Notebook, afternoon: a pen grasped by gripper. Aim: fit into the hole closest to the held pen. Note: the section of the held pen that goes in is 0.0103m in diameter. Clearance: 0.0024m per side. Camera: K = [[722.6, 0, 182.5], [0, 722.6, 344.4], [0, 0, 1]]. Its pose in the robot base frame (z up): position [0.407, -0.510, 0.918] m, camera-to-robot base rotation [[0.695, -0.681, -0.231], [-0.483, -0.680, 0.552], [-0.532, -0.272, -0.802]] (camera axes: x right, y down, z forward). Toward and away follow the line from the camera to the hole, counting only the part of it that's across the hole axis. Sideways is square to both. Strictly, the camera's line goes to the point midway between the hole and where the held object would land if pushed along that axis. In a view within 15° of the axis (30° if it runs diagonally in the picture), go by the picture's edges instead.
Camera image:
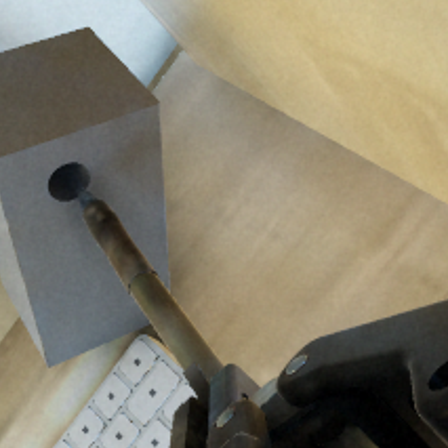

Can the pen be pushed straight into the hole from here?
Not yet. Shift the pen 4.1 mm to the near side. Then slide it straight in.
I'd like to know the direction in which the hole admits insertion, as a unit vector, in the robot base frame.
[0.00, 1.00, 0.00]
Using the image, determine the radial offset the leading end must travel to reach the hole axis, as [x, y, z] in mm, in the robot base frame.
[-0.4, 0.0, 4.3]
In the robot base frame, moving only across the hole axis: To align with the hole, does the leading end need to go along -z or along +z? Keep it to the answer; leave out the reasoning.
+z
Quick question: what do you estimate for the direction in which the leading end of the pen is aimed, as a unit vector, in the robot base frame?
[0.01, 1.00, -0.01]
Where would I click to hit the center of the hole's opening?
[69, 182]
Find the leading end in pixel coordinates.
[79, 189]
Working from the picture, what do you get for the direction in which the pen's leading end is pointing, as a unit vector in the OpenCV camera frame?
[-0.47, -0.68, 0.56]
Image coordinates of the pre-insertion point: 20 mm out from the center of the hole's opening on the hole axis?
[94, 217]
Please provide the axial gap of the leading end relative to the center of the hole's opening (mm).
1.0 mm
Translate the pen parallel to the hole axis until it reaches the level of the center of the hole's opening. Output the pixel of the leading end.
[78, 187]
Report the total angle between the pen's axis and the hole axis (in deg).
1 degree
